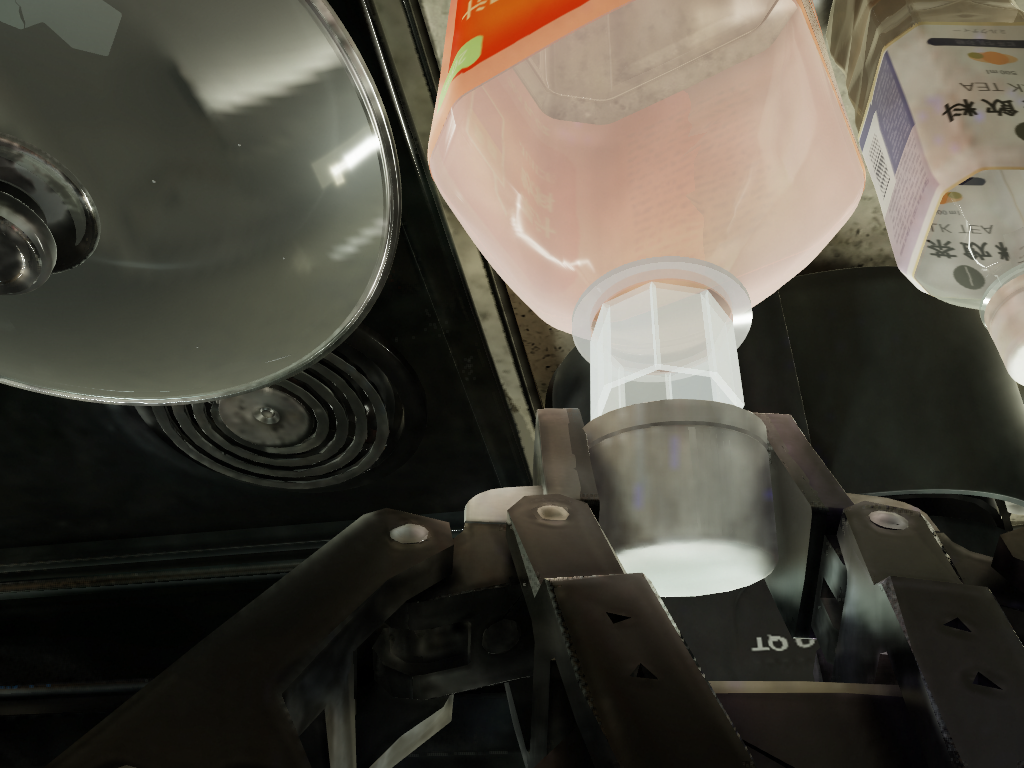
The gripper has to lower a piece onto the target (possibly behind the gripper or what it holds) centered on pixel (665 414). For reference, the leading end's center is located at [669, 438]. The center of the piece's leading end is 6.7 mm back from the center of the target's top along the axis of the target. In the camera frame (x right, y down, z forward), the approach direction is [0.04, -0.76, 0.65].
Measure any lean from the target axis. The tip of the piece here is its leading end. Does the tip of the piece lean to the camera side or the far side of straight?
It leans to the camera side, by 13°.
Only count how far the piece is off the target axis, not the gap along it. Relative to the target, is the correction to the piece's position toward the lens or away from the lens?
Away from the lens
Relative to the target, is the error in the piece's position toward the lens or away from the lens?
Toward the lens
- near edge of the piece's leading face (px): [665, 394]
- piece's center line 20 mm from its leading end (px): [678, 552]
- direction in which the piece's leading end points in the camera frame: [0.00, -0.88, 0.48]
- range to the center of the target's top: 17.0 cm
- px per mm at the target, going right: 5.8
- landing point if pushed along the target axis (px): [666, 407]
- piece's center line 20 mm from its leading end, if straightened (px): [677, 540]
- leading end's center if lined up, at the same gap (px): [667, 445]
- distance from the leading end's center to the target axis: 2.0 mm
